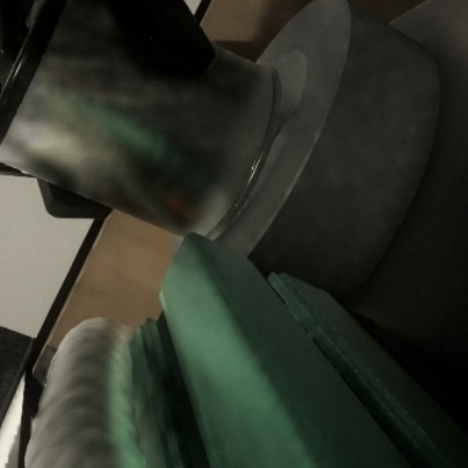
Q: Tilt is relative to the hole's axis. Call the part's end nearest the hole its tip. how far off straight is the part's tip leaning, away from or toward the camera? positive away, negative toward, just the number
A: +5.5°
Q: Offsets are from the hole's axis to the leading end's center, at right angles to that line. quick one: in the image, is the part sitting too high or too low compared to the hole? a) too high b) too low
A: b
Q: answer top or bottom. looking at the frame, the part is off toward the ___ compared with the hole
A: bottom
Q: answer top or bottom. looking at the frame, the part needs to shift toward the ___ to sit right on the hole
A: top
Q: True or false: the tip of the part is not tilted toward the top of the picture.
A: False
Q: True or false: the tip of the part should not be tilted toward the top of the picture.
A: True
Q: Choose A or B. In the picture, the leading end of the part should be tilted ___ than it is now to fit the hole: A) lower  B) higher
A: A
